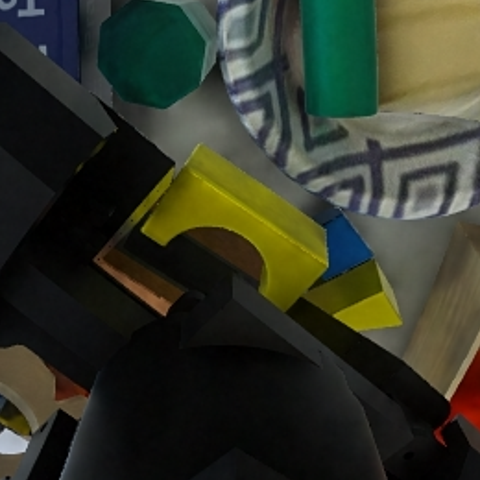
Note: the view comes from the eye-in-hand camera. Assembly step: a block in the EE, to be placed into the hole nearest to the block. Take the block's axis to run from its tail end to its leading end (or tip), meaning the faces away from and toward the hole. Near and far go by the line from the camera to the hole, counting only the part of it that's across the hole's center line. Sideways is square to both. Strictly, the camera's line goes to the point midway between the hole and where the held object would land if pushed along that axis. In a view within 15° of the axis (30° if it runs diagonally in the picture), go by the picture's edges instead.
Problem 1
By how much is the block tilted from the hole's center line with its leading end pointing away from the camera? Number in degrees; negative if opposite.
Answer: +1

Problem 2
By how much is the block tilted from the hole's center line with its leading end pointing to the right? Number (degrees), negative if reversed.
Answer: +1

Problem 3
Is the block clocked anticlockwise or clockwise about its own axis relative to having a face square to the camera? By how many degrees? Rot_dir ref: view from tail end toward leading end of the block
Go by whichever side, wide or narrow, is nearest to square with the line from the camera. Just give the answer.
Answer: 12° anticlockwise
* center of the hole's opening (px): (199, 269)
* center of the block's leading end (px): (216, 258)
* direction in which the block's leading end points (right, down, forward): [-0.55, 0.70, 0.45]
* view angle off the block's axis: 60°
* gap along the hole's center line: 1.00 cm
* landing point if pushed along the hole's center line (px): (202, 275)
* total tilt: 1°
